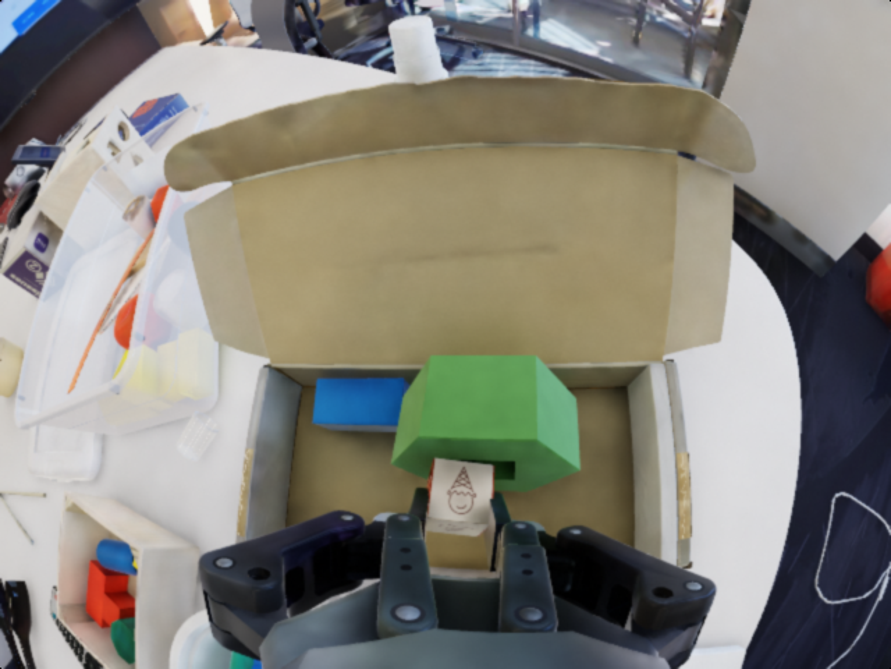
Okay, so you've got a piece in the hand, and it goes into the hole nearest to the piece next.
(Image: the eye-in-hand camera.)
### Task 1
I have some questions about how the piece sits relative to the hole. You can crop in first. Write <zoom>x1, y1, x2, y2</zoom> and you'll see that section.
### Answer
<zoom>400, 380, 580, 560</zoom>
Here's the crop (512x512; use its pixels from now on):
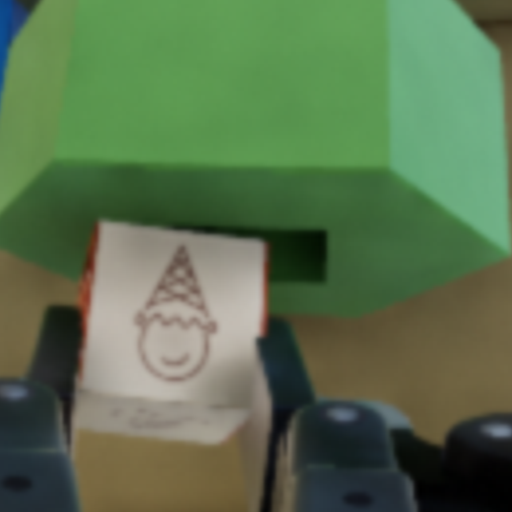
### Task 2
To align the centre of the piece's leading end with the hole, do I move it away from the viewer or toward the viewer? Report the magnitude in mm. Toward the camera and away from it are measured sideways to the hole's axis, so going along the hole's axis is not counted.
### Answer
Hard to tell from this view: somewhere between 0.0 mm and 10.0 mm away. A closer look or another angle would help.
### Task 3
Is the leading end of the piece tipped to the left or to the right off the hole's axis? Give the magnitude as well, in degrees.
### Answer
left, 1°
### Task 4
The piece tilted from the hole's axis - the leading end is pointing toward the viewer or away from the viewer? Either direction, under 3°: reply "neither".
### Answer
away
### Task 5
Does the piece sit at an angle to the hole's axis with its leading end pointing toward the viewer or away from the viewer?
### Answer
away
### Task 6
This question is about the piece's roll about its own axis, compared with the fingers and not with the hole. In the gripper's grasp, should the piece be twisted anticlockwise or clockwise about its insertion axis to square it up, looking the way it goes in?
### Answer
Anticlockwise
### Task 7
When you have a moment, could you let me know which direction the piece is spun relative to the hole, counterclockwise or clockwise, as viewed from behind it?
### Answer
Clockwise
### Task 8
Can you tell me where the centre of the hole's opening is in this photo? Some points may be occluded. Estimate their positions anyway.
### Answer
(237, 256)
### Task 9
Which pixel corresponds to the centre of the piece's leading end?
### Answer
(169, 261)
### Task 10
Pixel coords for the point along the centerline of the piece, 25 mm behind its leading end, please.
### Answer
(156, 405)
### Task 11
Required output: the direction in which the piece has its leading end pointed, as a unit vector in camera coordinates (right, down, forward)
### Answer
[0.10, -0.75, 0.65]
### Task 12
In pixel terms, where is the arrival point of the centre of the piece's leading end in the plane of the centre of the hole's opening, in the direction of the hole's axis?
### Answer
(171, 247)
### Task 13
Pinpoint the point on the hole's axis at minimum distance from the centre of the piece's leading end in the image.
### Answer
(236, 269)
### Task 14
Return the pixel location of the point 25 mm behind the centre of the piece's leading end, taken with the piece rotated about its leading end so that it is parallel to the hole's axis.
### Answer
(154, 407)
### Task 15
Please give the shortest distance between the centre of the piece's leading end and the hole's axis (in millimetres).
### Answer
11.5 mm
